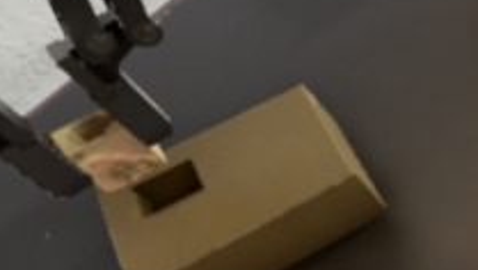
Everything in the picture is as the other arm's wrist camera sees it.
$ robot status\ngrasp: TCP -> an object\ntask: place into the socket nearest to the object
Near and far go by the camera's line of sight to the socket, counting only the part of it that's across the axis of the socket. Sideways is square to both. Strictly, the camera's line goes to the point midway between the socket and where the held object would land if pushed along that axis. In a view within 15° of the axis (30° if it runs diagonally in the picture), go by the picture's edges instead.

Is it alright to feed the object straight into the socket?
Not yet. Twist the object 3° clockwise, as seen from its top. Then slide it straight in.
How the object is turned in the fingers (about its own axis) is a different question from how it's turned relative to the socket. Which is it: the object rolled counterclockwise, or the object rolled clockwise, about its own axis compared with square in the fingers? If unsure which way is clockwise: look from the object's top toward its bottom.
clockwise
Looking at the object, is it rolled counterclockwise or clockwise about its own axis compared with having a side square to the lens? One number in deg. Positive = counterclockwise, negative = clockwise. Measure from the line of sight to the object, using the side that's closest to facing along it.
-13
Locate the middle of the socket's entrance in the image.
(163, 189)
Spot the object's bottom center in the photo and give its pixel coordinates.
(131, 165)
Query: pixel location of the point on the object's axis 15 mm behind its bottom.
(89, 132)
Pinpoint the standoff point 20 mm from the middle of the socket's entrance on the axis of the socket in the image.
(113, 149)
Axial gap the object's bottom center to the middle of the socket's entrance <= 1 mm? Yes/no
no
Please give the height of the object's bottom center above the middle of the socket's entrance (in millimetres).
12.9 mm
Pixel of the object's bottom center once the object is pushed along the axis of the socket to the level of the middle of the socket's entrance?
(162, 191)
